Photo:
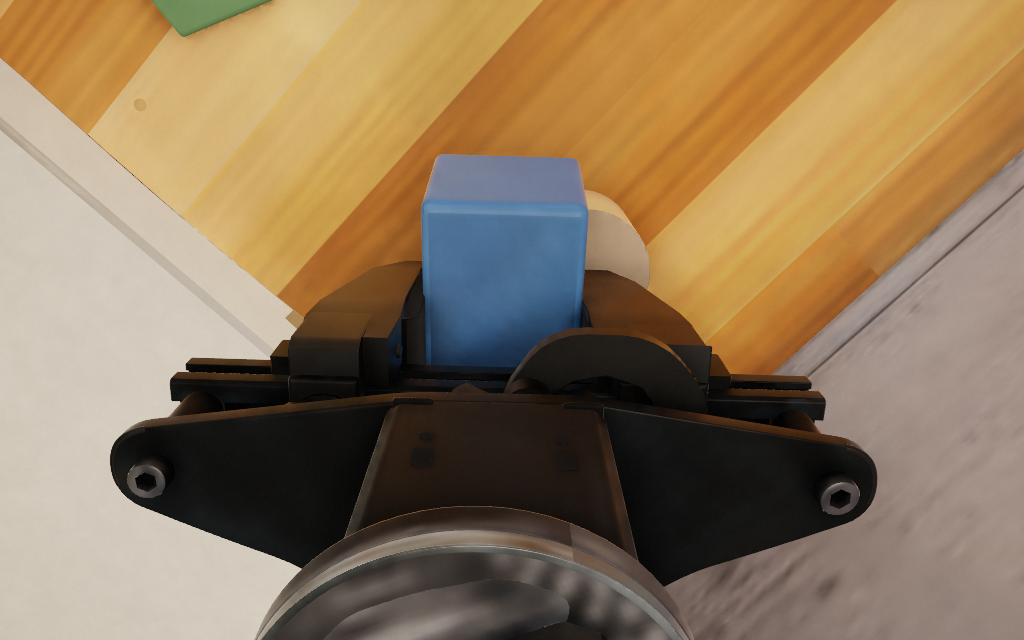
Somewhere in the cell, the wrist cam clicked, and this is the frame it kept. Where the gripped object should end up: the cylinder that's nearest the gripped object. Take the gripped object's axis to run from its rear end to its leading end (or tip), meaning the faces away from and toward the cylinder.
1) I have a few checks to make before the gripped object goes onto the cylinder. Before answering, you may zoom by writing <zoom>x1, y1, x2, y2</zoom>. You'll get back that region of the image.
<zoom>270, 10, 700, 440</zoom>
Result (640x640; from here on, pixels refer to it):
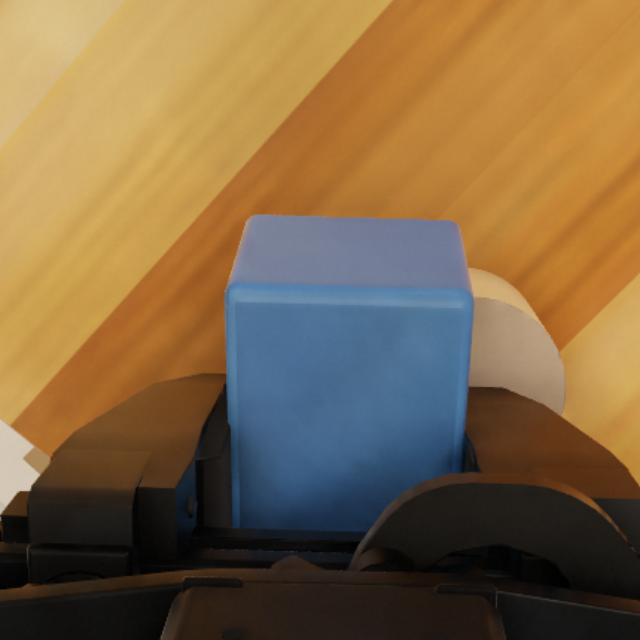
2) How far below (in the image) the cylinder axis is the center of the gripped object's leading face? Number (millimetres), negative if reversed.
+2.6
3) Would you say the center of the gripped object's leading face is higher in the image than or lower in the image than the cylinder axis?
Lower
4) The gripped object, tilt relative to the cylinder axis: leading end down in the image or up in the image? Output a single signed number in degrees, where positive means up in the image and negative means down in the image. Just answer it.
+10
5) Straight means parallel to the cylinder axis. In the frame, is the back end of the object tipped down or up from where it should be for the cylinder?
down
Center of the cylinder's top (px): (469, 392)
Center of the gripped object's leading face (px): (348, 419)
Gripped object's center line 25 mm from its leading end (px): (344, 502)
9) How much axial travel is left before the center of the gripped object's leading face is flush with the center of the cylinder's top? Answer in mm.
Can't tell exactly from nearly end-on: probably 3 to 22 mm. A side view would settle it.
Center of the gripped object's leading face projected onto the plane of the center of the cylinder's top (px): (349, 409)
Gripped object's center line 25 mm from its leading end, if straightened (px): (343, 471)
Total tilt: 10 degrees
